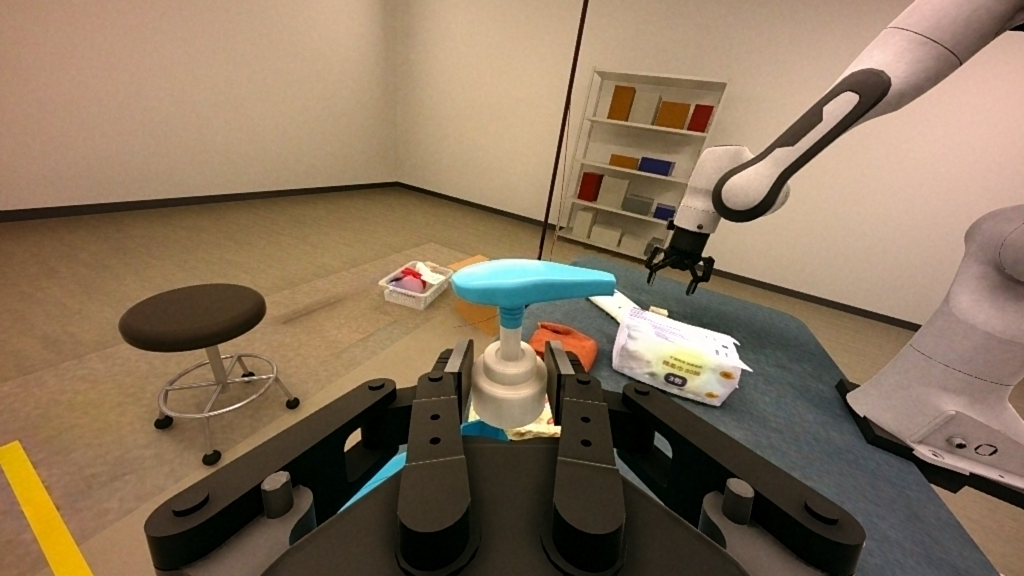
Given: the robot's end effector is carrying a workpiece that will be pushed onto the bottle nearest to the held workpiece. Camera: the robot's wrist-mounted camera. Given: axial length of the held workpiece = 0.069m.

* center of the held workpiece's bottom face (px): (508, 398)
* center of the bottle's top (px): (481, 443)
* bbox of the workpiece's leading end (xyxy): [471, 374, 545, 429]
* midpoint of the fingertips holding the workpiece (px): (508, 363)
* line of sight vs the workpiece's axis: 45°
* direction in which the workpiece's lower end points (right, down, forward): [-0.03, 0.90, 0.43]
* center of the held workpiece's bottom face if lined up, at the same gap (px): (486, 409)
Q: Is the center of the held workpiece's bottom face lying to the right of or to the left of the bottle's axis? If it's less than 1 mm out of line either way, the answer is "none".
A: right
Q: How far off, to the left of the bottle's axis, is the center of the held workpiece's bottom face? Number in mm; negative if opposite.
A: -9.1
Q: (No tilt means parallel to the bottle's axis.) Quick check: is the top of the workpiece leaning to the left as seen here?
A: Yes.
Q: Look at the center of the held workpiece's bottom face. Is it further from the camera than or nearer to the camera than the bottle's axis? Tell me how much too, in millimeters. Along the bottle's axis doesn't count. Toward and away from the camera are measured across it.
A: 9.3 mm further
